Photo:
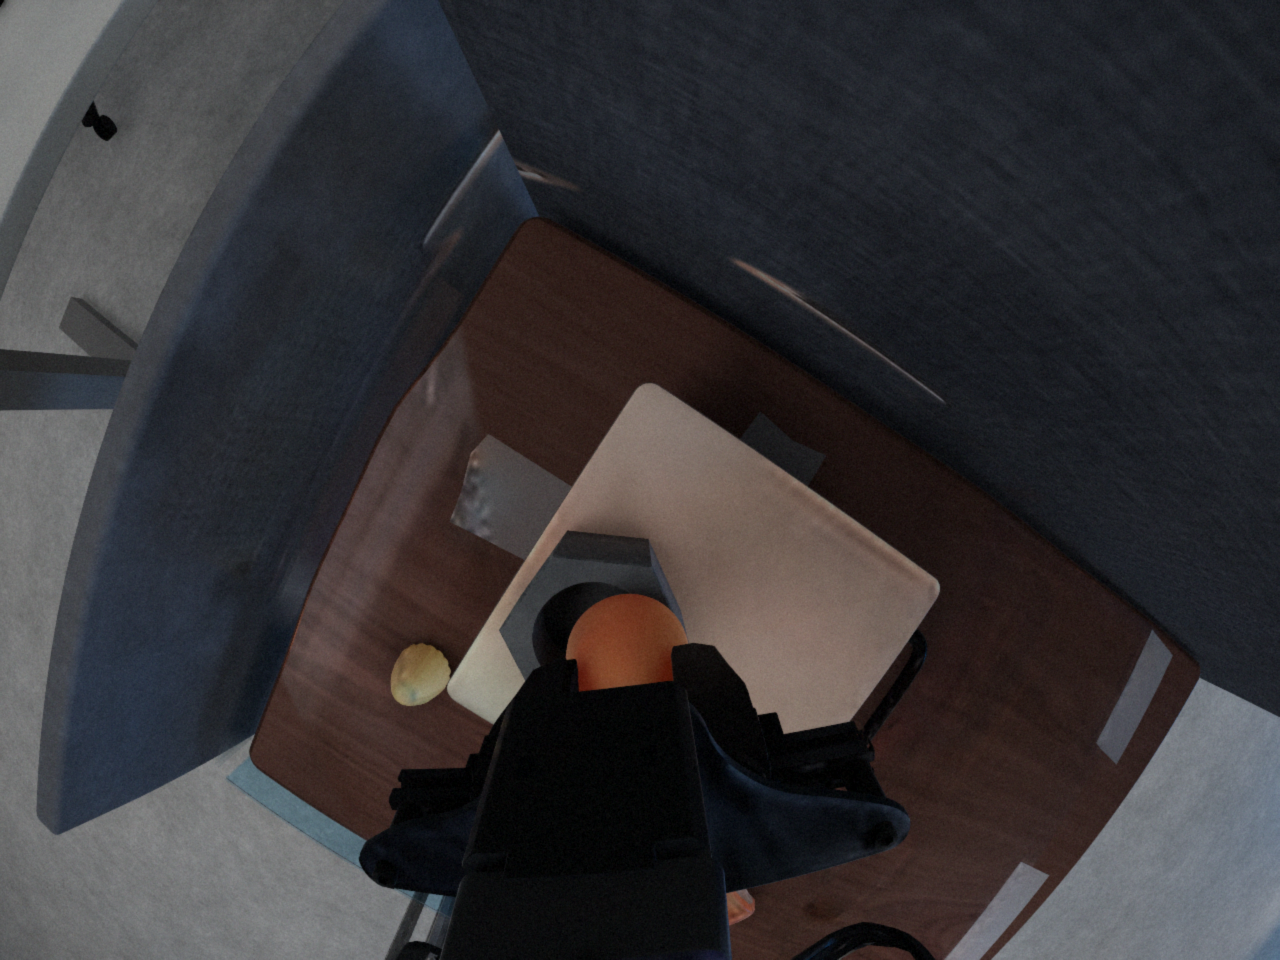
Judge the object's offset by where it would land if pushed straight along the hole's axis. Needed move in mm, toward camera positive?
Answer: 1 mm
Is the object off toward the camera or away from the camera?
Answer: away from the camera
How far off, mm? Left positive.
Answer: -11 mm
